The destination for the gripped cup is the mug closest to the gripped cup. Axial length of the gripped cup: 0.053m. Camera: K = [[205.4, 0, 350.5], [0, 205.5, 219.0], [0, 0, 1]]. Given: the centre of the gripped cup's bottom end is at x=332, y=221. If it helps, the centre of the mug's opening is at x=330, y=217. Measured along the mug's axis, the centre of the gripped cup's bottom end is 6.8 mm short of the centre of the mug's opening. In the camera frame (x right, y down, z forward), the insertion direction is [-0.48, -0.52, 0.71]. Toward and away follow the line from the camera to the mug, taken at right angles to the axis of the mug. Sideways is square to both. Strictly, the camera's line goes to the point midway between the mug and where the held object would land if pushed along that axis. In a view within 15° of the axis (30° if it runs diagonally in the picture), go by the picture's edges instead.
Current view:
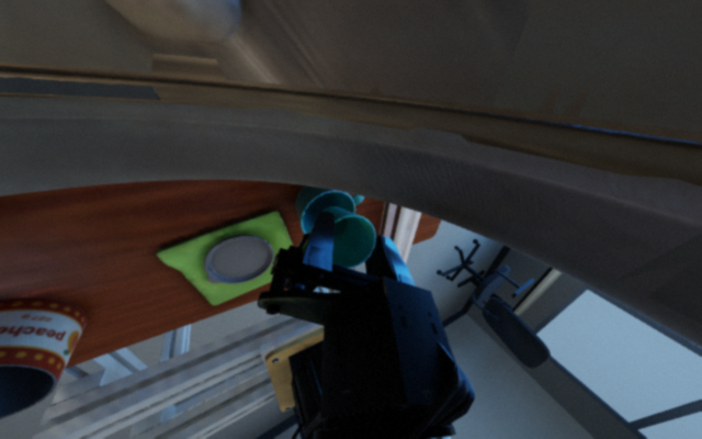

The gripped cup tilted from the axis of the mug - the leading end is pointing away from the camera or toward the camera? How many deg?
20° away

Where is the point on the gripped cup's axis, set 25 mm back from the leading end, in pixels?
x=339, y=230

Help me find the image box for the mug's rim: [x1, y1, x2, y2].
[302, 192, 354, 240]

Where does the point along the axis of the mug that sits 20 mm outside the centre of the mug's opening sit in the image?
x=338, y=229

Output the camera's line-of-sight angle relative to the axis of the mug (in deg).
41

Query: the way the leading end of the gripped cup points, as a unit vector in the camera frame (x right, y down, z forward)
[-0.32, -0.28, 0.90]

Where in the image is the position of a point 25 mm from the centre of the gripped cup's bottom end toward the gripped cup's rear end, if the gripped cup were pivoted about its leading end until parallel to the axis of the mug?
x=344, y=236

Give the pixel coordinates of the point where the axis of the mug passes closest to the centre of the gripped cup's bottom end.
x=332, y=221
